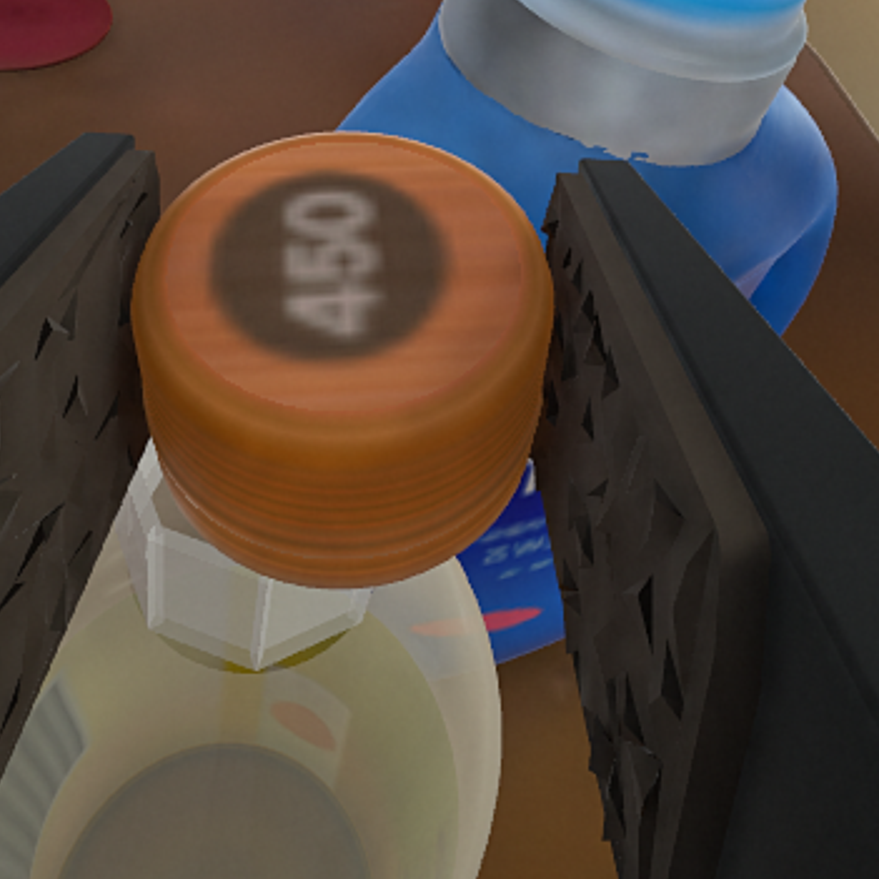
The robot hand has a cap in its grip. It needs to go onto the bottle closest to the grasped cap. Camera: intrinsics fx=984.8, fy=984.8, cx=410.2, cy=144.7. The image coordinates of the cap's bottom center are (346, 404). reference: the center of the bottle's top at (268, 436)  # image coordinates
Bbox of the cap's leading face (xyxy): [156, 263, 531, 592]
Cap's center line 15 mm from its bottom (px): (345, 292)
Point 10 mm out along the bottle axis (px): (276, 363)
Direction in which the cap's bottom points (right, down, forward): [-0.04, 0.74, 0.67]
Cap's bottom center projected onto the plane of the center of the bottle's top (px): (339, 440)

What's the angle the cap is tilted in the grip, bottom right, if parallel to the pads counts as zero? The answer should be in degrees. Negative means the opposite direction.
0.6

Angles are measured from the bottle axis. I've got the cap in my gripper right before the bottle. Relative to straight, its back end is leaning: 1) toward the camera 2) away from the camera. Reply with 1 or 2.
1

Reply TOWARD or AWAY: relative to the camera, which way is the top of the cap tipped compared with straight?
TOWARD

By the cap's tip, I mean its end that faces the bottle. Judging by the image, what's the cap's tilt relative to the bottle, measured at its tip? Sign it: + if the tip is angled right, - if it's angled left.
6.5°

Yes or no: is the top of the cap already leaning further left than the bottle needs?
yes
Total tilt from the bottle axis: 7.7°
